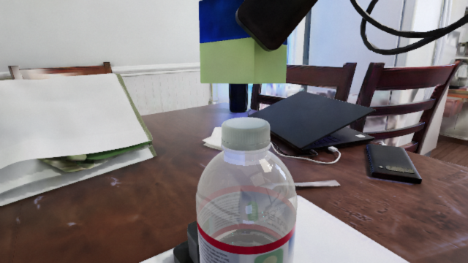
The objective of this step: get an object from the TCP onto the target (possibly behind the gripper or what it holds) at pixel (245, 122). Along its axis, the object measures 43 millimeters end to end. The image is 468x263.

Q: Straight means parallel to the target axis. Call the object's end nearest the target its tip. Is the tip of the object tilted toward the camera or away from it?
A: toward

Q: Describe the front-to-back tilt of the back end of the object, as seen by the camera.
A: Leaning away from the camera

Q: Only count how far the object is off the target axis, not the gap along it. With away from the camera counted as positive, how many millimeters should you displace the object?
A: 7.7 mm

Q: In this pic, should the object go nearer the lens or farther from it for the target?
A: Farther

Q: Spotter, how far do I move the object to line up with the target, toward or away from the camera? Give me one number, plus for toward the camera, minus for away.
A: -7.7 mm
